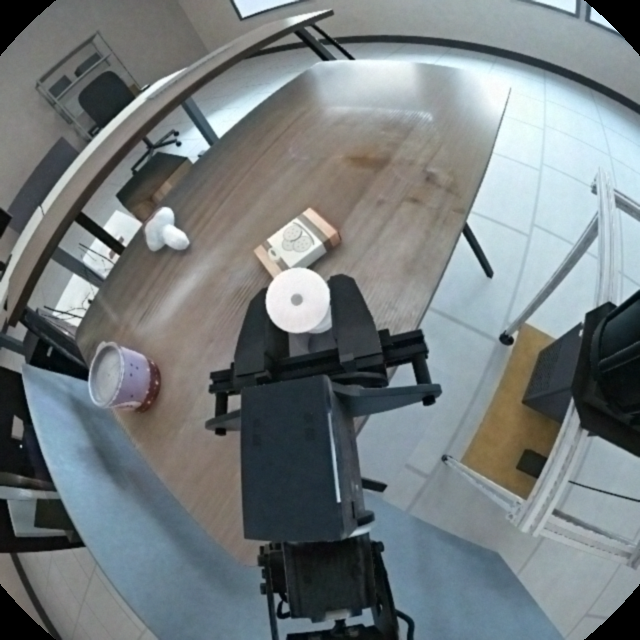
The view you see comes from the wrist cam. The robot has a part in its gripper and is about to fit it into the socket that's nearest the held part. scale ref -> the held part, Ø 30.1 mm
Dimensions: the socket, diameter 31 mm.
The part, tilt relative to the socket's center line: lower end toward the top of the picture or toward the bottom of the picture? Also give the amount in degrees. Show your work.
Lower end at [315, 308]
30 mm back along its center line: [305, 304]
If it were straight, that would be at [298, 286]
The difference has a component of 16.9 px toward the bottom of the picture
At about 1.71 px/mm, that's 16.9 / 1.71 = 9.9 mm
Its back end leans asin(9.9 / 30) = 19° that way, so its lower end points toward the top of the picture
Answer: Up, 19°
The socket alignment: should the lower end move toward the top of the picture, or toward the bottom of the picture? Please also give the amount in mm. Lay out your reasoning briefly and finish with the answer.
Lower end at [315, 308], socket at [316, 331]
Gap along the axis ≈ 10.0 mm
Pushed straight in, it lands at [319, 315]
Its miss has a component of 15.6 px toward the top of the picture
Scale that way ≈ 1.45 px/mm
Offset = 15.6 / 1.45 = 10.8 mm
Answer: Down, 10.8 mm
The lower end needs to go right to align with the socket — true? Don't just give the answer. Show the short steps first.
Lower end at [315, 308], socket at [316, 331]
Gap along the axis ≈ 10.0 mm
Pushed straight in, it lands at [319, 315]
Its miss has a component of 3.3 px right
Scale that way ≈ 1.5 px/mm
Offset = 3.3 / 1.5 = 2.2 mm
Answer: No
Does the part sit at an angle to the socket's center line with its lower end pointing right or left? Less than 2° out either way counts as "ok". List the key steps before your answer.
Lower end at [315, 308]
30 mm back along its center line: [305, 304]
If it were straight, that would be at [298, 286]
The difference has a component of 5.9 px right
At about 1.83 px/mm, that's 5.9 / 1.83 = 3.2 mm
Its back end leans asin(3.2 / 30) = 6° that way, so its lower end points left
Answer: Left
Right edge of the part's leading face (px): [339, 306]
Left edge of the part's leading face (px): [291, 311]
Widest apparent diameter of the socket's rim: 49 px
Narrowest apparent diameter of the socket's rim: 44 px
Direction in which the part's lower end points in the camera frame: [0.16, 0.04, 0.99]
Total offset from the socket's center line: 11.0 mm
